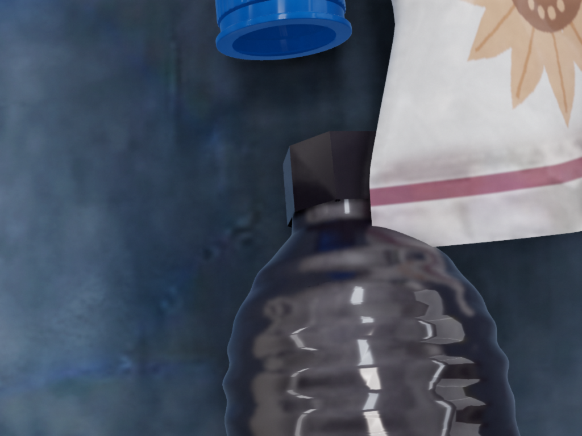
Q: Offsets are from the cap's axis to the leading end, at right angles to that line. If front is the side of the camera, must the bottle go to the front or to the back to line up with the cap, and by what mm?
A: To the back, 9 mm.

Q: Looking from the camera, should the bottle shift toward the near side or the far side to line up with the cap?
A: Far side

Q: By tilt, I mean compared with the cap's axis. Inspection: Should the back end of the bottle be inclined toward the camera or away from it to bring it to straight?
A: The back end should be inclined 18° away from the camera.

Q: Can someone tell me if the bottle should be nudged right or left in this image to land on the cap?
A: It should be nudged left.
